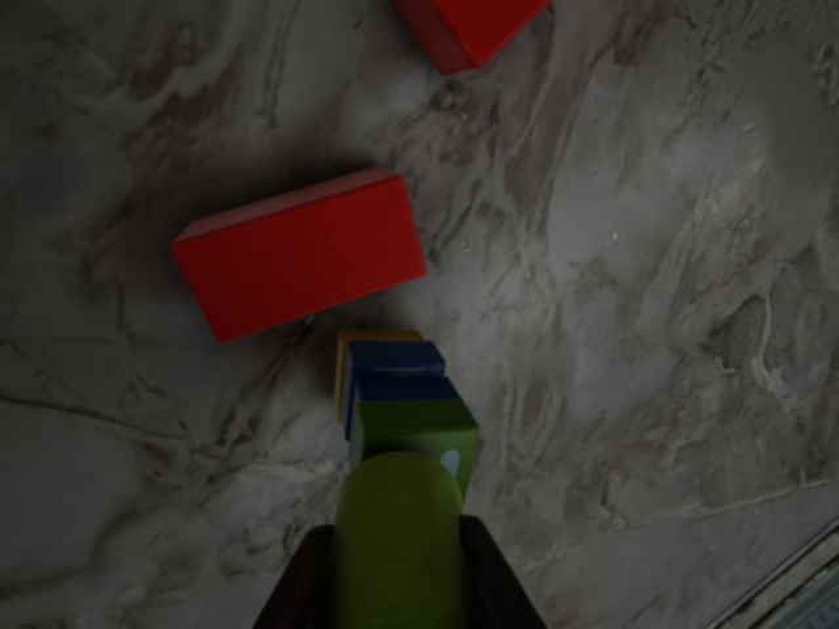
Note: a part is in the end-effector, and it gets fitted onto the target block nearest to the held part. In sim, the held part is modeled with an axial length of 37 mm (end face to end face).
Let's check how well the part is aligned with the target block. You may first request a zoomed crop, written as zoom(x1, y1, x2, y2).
zoom(280, 339, 570, 629)
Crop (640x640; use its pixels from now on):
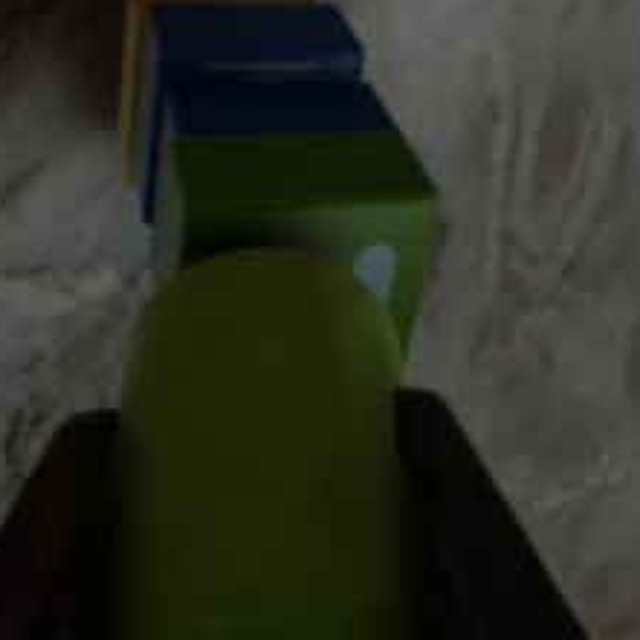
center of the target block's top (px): (304, 309)
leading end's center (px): (262, 353)
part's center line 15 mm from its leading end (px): (264, 474)
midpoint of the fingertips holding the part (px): (264, 438)
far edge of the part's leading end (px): (294, 450)
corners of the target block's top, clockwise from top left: (186, 206), (444, 192), (404, 396), (166, 423)
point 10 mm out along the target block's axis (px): (328, 376)
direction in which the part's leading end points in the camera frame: [-0.05, -0.37, 0.93]
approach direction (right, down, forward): [-0.25, -0.37, 0.89]
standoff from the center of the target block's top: 0.5 cm
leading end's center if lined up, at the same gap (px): (316, 342)
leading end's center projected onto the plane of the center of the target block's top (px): (252, 318)
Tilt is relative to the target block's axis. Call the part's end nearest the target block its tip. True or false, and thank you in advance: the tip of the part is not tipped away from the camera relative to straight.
False
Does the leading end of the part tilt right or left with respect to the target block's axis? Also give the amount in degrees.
11.2° right
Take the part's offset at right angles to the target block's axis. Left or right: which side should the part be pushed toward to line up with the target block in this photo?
right
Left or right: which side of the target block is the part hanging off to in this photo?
left
